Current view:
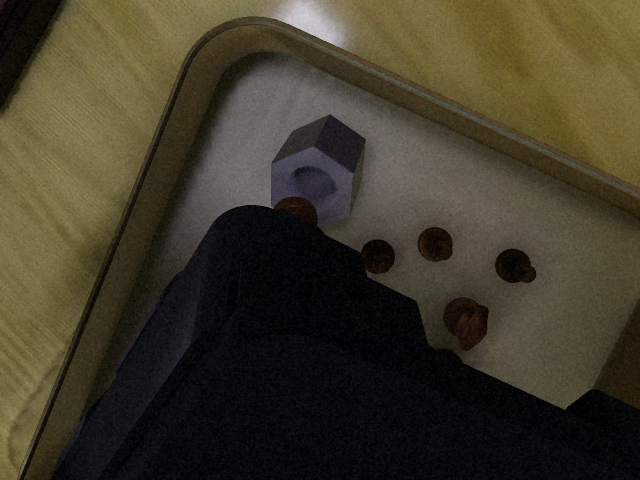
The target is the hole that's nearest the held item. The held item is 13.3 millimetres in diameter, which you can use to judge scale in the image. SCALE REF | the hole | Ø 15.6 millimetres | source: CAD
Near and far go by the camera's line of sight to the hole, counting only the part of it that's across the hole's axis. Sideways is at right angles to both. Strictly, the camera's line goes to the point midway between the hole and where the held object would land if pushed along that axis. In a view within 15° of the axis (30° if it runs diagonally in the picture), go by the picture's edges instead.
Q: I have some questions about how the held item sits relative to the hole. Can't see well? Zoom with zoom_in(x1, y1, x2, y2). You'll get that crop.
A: zoom_in(230, 130, 370, 270)
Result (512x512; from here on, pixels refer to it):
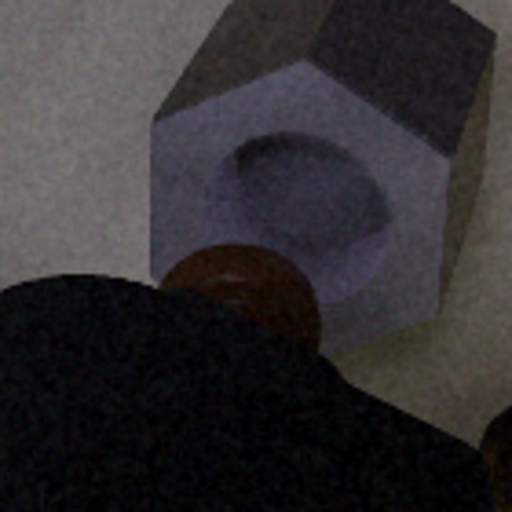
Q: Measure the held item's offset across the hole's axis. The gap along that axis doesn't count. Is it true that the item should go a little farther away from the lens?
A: No
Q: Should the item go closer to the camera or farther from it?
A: Closer
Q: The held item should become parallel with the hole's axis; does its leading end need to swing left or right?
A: right
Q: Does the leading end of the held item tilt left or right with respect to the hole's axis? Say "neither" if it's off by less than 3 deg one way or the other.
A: left
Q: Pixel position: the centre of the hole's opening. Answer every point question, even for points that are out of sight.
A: (296, 221)
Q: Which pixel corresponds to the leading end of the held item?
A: (235, 312)
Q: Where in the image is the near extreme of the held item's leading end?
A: (267, 244)
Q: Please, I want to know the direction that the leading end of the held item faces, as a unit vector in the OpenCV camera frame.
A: [-0.05, -0.58, 0.81]
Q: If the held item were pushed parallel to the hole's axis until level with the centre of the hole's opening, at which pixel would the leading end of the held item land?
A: (266, 248)
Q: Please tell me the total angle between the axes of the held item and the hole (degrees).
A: 15 deg
